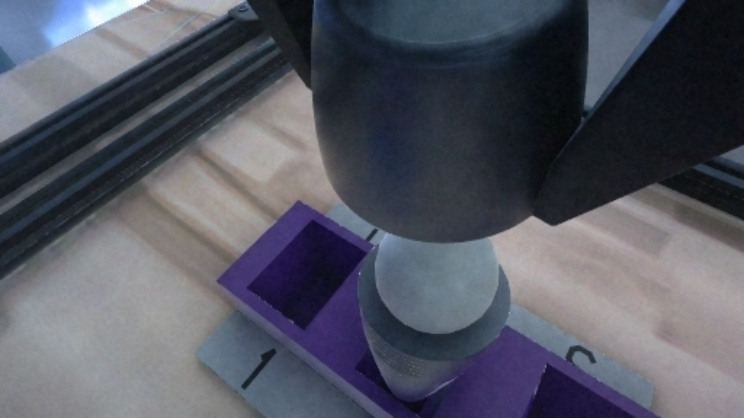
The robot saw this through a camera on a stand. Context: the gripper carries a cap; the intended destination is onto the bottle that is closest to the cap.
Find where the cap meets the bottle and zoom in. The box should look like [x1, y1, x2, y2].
[290, 0, 680, 390]
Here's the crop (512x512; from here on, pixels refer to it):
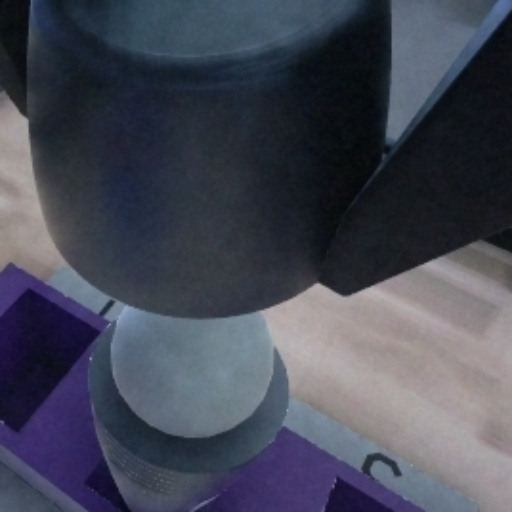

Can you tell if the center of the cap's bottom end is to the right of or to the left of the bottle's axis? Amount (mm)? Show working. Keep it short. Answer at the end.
Lower end at (198, 170), bottle at (199, 310)
Gap along the axis ≈ 33.1 mm
Pushed straight on, it lands at (178, 301)
Its miss has a component of 21.5 px to the left
Scale that way ≈ 5.41 px/mm
Offset = 21.5 / 5.41 = 4.0 mm
Final answer: 4.0 mm left

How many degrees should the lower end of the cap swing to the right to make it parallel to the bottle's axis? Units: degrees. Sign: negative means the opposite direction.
-4

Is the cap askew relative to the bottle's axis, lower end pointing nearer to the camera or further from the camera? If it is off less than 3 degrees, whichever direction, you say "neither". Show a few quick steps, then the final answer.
Lower end at (198, 170)
20 mm back along its center line: (200, 54)
If it were straight, that would be at (218, 35)
The difference has a component of 17.8 px nearer to the camera
At about 5.15 px/mm, that's 17.8 / 5.15 = 3.5 mm
Its top leans asin(3.5 / 20) = 10° that way, so its lower end points further from the camera
Final answer: further

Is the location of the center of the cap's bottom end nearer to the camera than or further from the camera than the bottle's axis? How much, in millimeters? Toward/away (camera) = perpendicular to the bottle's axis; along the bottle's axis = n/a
1.3 mm further

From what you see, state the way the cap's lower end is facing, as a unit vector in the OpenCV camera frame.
[0.13, 0.46, 0.88]

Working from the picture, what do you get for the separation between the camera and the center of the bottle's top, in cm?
10.3 cm

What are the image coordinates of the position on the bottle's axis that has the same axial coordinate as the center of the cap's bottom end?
(226, 181)
